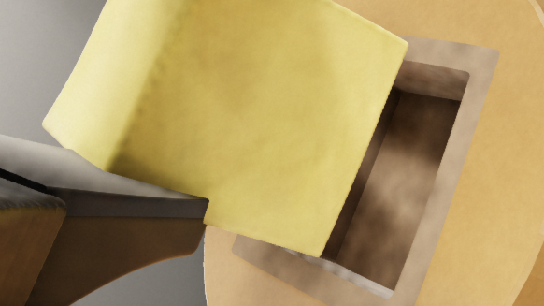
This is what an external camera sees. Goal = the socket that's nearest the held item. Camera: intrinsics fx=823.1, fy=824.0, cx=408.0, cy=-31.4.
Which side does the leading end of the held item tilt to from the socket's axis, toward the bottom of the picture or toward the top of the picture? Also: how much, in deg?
Up, 2°

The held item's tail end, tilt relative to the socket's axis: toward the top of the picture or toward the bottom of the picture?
Down

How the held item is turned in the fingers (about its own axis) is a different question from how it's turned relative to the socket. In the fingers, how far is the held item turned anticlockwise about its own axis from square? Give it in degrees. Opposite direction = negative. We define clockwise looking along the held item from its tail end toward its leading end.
-6

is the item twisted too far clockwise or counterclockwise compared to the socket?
clockwise

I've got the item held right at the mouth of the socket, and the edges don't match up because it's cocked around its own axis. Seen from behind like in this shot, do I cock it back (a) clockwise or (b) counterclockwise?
b

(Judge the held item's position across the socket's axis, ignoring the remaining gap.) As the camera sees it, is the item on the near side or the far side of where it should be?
the far side

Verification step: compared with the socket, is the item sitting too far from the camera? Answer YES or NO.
YES

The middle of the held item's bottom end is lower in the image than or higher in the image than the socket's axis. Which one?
Higher

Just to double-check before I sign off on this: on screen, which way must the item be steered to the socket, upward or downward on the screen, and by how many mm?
Downward, 1.8 mm

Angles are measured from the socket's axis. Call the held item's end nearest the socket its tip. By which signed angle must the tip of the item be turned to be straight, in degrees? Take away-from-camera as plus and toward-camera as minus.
+6°

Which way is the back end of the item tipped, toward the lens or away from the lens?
Away from the lens

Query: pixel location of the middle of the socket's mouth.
(357, 157)

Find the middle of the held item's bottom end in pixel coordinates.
(313, 124)

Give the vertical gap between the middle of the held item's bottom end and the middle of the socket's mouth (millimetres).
10.6 mm

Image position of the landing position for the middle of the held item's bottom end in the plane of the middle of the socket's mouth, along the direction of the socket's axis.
(357, 145)
